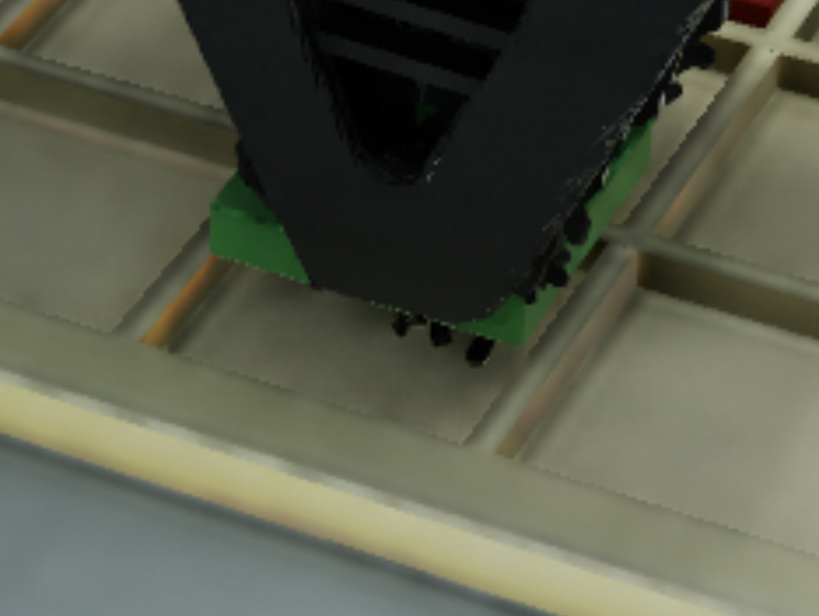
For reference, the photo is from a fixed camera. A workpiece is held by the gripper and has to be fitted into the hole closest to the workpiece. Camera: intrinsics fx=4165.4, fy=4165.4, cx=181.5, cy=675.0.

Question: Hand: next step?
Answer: Move the workpiece 4.2 mm to the left and 4.1 mm toward the viewer. Then slide it straight in.
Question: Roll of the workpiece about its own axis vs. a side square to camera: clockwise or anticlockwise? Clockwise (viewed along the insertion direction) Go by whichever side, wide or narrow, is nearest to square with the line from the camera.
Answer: clockwise
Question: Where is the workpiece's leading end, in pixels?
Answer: [432, 208]
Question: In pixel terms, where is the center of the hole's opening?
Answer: [376, 291]
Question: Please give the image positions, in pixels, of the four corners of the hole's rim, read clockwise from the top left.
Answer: [297, 150], [614, 241], [463, 445], [133, 343]
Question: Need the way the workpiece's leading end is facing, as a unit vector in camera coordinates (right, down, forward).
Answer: [0.00, 0.73, 0.68]
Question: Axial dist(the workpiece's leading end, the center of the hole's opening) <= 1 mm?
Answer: no
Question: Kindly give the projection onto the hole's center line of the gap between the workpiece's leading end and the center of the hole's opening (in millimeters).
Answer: 4.9
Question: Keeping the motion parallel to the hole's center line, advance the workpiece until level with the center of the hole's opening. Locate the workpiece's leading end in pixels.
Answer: [431, 259]
